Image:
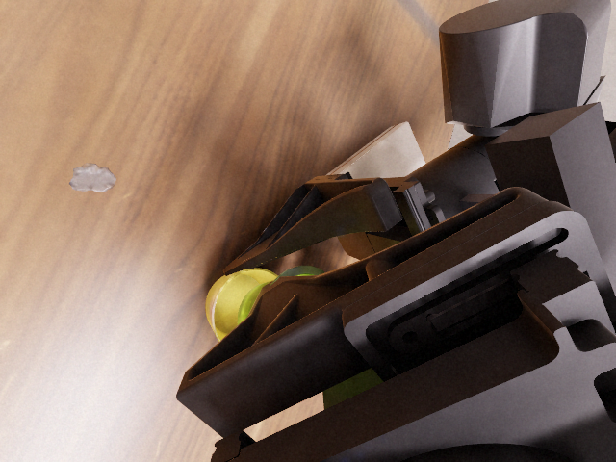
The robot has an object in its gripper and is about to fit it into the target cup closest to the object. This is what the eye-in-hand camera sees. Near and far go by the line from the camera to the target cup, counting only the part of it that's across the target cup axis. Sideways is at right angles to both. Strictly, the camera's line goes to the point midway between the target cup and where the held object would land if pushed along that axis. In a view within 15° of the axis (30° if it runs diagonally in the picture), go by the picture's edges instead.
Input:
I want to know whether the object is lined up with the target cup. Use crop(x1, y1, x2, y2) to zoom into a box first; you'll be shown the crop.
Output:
crop(130, 220, 300, 390)
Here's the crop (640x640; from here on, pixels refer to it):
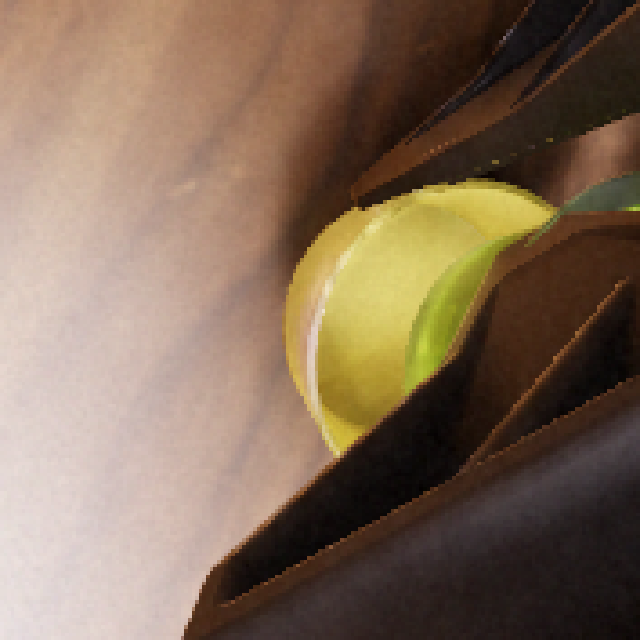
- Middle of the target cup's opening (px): (466,343)
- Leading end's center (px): (515,364)
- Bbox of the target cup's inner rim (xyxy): [316, 189, 599, 500]
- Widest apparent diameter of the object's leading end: 267 px
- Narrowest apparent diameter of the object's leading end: 212 px
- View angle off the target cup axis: 27°
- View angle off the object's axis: 34°
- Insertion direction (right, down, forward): [-0.55, 0.01, 0.83]
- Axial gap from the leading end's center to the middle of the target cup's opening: 12.7 mm
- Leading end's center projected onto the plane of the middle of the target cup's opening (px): (479,348)
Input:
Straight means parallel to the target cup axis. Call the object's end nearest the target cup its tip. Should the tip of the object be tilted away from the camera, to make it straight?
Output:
Yes
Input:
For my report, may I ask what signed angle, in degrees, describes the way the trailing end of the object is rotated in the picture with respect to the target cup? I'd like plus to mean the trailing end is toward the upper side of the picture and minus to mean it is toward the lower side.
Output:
+8°
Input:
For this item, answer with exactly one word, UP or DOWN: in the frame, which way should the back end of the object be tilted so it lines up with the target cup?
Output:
DOWN
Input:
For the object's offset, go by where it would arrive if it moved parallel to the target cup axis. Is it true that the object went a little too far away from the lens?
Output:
Yes
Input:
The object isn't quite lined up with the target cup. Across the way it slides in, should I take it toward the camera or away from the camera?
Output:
toward
